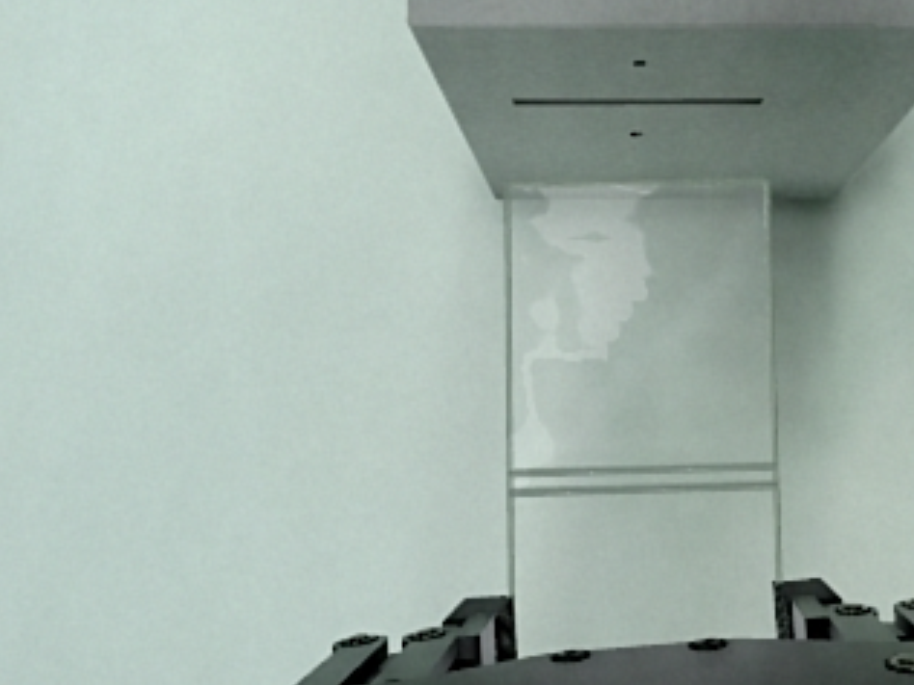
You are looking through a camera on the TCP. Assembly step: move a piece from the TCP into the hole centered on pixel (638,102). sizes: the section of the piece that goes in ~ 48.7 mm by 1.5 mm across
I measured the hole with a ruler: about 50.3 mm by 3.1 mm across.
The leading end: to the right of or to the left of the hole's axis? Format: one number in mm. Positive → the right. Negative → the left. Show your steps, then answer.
Leading end at [637, 180], hole at [638, 102]
Gap along the axis ≈ 20.5 mm
Pushed straight in, it lands at [635, 74]
Its miss has a component of 1.6 px to the left
Scale that way ≈ 5.14 px/mm
Offset = 1.6 / 5.14 = 0.3 mm
=> -0.3
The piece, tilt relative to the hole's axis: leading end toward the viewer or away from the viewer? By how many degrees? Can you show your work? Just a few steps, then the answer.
If it were straight, the piece would be seen about 73° from end-on
It's seen about 78° from end-on
Its tail end leans 78 - 73 = 5° away from the viewer, so its leading end points toward the viewer
=> toward, 5°
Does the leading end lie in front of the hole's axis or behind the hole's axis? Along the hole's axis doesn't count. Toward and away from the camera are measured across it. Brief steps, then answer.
Leading end at [637, 180], hole at [638, 102]
Gap along the axis ≈ 20.5 mm
Pushed straight in, it lands at [635, 74]
Its miss has a component of 27.6 px toward the viewer
Scale that way ≈ 1.98 px/mm
Offset = 27.6 / 1.98 = 13.9 mm
=> in front
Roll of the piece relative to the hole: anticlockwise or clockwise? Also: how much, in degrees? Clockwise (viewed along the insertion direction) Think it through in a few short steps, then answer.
Across its leading end, its midline runs from [504, 182] to [769, 178]
Matched to the hole, that would run from [504, 181] to [769, 179]
So it's rolled about 1° anticlockwise
=> anticlockwise, 1°
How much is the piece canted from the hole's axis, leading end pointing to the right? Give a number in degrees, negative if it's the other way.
0
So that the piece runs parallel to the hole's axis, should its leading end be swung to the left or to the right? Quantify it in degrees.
0°
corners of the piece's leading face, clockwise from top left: [503, 181], [770, 177], [769, 179], [505, 182]
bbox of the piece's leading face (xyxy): [503, 177, 770, 182]
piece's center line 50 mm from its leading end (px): [643, 454]
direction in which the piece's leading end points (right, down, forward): [-0.02, -1.00, 0.07]
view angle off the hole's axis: 69°
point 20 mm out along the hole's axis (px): [639, 198]
